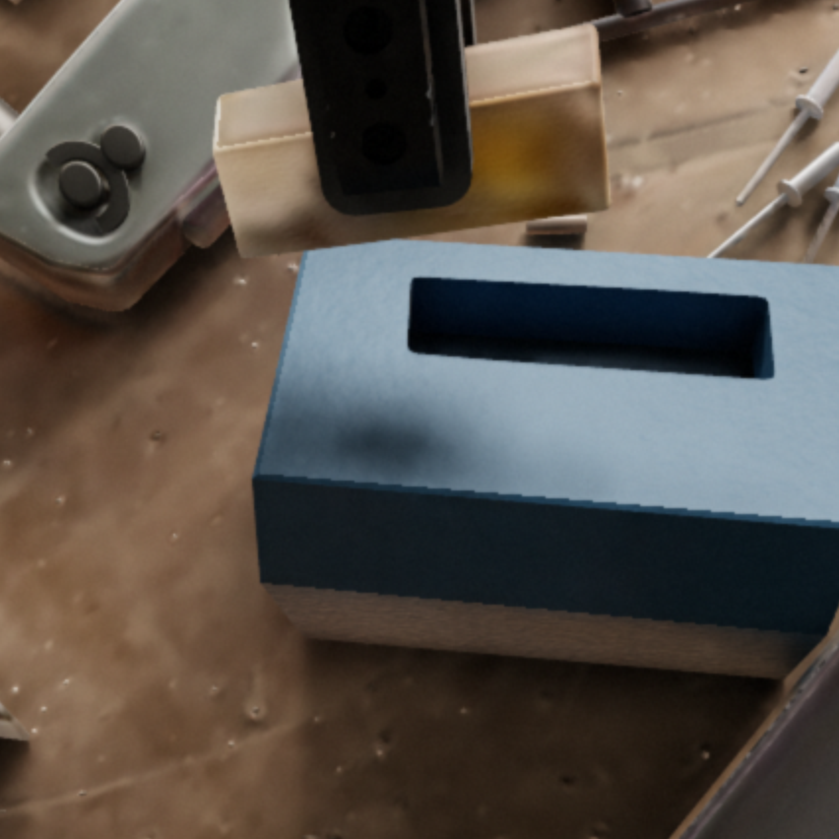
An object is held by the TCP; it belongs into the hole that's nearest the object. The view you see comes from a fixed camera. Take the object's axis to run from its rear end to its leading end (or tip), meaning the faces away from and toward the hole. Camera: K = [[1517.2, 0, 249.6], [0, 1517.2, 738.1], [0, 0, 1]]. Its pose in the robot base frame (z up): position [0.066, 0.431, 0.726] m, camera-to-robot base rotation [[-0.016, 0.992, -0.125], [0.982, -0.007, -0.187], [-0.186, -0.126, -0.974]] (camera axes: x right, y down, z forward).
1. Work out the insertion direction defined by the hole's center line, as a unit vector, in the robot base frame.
[0.45, -0.10, -0.89]
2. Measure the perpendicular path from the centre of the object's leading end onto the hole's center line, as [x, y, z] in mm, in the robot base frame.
[-4.0, 29.5, -5.4]
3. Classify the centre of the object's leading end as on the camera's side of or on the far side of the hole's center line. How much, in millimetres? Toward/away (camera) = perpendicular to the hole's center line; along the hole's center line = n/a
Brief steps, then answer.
Leading end at (418, 208), hole at (586, 325)
Gap along the axis ≈ 27.8 mm
Pushed straight in, it lands at (413, 344)
Its miss has a component of 30.7 px towards the camera
Scale that way ≈ 3.95 px/mm
Offset = 30.7 / 3.95 = 7.8 mm
Answer: 7.8 mm to the camera's side
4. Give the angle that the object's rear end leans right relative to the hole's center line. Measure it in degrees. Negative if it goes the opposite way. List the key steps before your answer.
Leading end at (418, 208)
10 mm back along its center line: (408, 150)
If it were straight, that would be at (421, 153)
The difference has a component of 12.9 px left
At about 6.56 px/mm, that's 12.9 / 6.56 = 2.0 mm
Its rear end leans asin(2.0 / 10) = 12° that way, so its leading end points right
Answer: -12
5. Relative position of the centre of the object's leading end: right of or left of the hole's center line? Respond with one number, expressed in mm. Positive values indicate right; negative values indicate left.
-29.2
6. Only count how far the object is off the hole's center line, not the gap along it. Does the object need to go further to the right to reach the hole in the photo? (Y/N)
Y
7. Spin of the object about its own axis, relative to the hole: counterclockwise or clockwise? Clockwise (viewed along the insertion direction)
Counterclockwise
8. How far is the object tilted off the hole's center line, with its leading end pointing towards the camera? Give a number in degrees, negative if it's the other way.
5
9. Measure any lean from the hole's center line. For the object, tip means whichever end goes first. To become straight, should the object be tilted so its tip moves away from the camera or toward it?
It should be tilted so its tip moves away from the camera.
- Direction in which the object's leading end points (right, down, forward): [0.24, 0.64, 0.73]
